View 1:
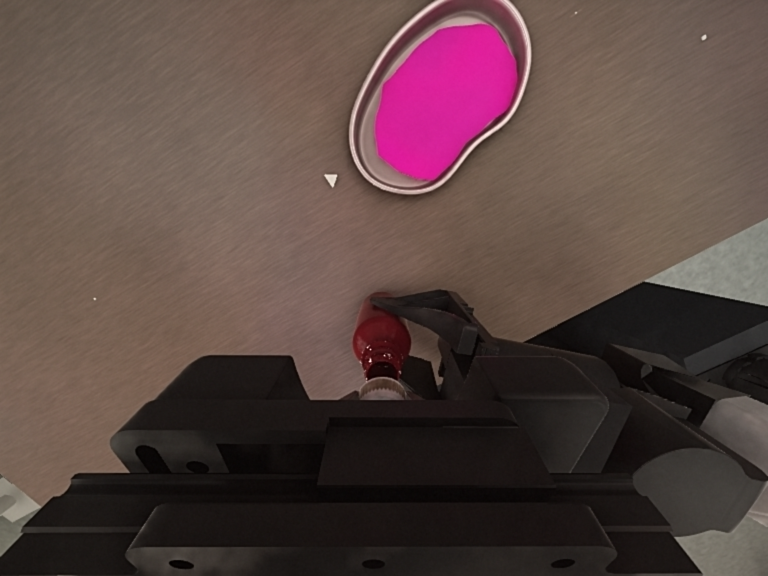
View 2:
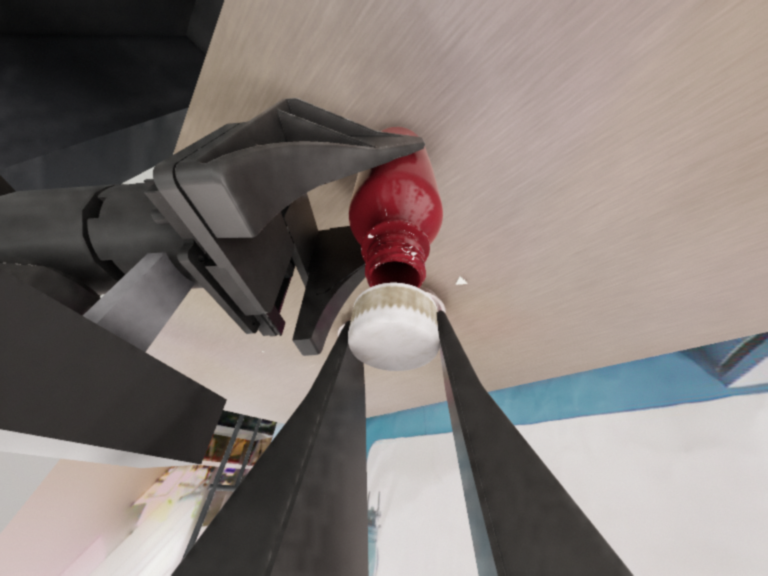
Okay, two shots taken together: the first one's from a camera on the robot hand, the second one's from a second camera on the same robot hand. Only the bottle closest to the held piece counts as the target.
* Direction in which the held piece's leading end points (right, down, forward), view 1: [-0.02, -0.32, 0.95]
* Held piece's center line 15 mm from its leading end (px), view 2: (393, 349)
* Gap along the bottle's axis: 19.5 mm

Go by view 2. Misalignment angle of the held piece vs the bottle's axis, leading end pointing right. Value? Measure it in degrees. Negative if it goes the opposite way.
2
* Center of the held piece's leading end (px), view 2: (394, 313)
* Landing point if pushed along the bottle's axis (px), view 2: (394, 275)
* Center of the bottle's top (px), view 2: (394, 280)
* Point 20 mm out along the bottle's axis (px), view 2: (394, 319)
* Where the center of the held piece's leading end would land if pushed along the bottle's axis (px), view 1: (381, 378)
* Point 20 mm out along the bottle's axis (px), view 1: (382, 393)

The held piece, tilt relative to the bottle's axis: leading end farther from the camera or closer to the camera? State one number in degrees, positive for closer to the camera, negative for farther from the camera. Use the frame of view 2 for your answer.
-5

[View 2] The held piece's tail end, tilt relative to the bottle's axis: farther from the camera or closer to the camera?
Closer

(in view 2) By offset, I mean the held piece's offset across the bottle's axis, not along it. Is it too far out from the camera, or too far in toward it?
Too far in toward the camera, 2.8 mm.

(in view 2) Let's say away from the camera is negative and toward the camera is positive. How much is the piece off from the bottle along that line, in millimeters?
+2.8 mm
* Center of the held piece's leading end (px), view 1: (381, 396)
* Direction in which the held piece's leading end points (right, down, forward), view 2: [0.07, -0.67, 0.74]

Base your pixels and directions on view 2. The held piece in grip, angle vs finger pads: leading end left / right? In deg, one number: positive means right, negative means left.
1
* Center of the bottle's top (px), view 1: (382, 374)

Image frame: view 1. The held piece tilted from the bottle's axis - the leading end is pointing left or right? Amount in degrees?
0 deg

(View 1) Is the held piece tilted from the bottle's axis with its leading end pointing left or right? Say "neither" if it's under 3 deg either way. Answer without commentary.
neither
